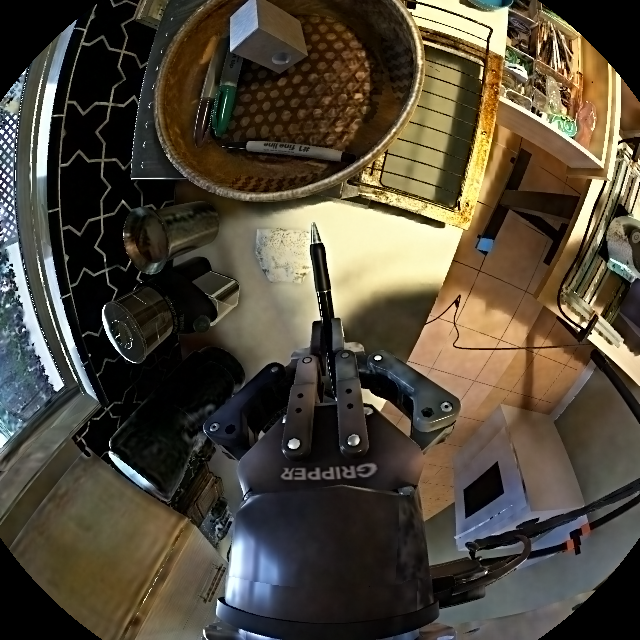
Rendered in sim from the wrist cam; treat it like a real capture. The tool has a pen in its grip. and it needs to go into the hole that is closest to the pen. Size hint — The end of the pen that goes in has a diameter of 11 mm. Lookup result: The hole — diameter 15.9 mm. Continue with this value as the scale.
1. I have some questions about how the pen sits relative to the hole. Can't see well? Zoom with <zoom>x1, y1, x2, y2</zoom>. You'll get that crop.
<zoom>140, 30, 450, 340</zoom>
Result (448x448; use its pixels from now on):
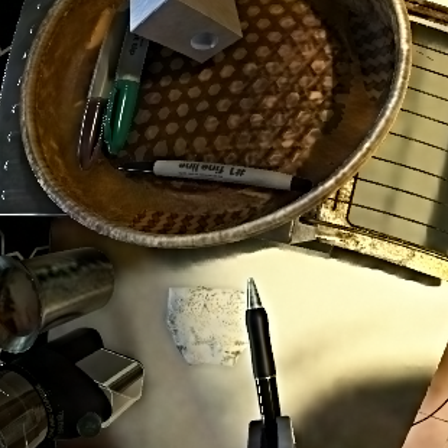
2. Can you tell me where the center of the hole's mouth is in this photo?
(204, 41)
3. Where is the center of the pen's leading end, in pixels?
(250, 278)
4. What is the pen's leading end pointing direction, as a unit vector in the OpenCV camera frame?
[-0.15, -0.95, -0.26]
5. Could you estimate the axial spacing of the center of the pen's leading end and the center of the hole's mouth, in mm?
154
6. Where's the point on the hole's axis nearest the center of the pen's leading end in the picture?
(240, 278)
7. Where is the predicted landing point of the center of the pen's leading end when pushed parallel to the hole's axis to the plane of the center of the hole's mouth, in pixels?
(212, 43)
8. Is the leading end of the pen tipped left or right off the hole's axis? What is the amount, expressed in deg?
0°
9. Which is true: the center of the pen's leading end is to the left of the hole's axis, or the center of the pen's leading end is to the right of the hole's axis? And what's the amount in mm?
5 mm right
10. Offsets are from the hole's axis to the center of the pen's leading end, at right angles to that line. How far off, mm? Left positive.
-5 mm
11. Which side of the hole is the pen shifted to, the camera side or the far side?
The far side, 3 mm.
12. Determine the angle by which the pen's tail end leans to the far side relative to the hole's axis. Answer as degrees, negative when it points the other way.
+5
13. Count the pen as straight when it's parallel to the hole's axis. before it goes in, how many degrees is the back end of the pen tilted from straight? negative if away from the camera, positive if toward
-5°
